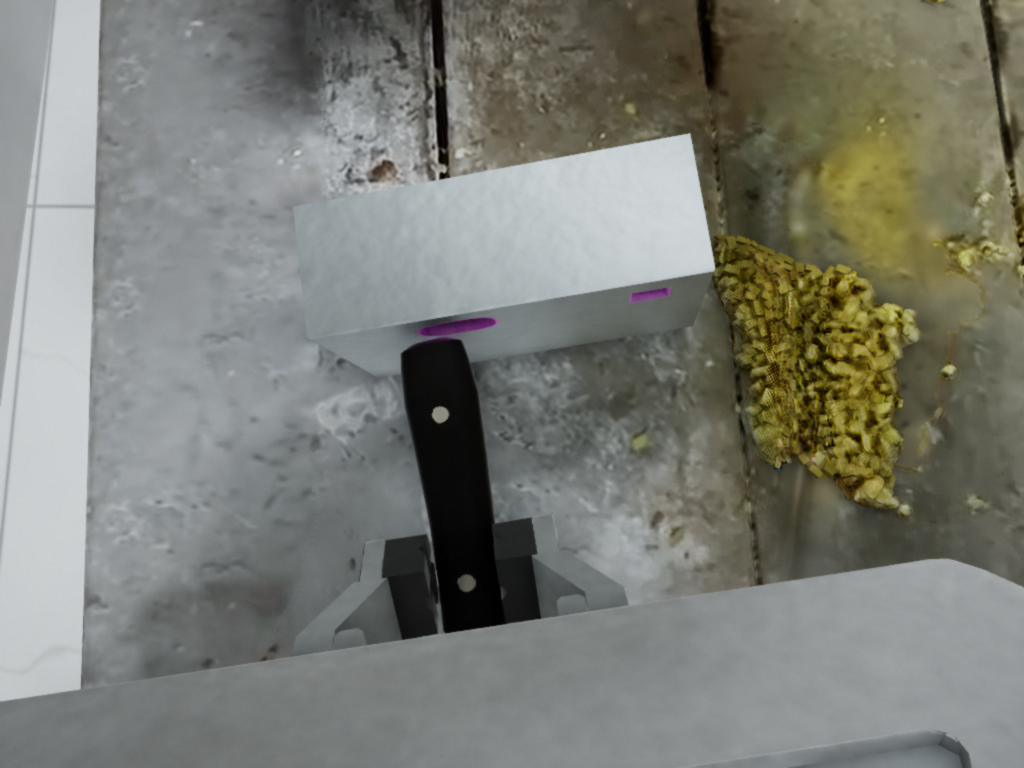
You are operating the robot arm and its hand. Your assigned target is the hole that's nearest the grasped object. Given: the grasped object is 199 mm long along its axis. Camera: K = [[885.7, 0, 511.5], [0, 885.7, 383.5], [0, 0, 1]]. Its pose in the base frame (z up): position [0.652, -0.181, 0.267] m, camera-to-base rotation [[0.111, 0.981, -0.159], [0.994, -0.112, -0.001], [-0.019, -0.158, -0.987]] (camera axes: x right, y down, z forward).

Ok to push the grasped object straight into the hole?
No. Move the grasped object 6.4 mm right. Then slide it straight in.
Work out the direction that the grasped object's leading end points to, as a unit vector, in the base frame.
[-1.00, -0.04, 0.02]
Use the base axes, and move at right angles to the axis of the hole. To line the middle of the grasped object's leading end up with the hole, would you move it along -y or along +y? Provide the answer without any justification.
+y
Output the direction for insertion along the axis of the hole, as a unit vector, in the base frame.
[-1.00, -0.03, 0.00]
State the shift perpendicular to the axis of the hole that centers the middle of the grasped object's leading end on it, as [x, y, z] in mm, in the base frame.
[-0.2, 6.4, -0.1]
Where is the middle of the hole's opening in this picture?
[457, 327]
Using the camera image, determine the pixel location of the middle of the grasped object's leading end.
[433, 340]
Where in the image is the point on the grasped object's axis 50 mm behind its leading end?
[461, 541]
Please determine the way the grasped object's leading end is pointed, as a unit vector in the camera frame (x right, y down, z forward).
[-0.15, -0.98, 0.14]
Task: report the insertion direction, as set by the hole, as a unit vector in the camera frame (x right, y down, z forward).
[-0.14, -0.98, 0.16]
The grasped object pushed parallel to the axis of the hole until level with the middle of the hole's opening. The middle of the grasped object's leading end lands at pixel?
[432, 330]
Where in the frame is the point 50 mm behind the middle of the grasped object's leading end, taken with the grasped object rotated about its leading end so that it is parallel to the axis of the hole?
[459, 542]
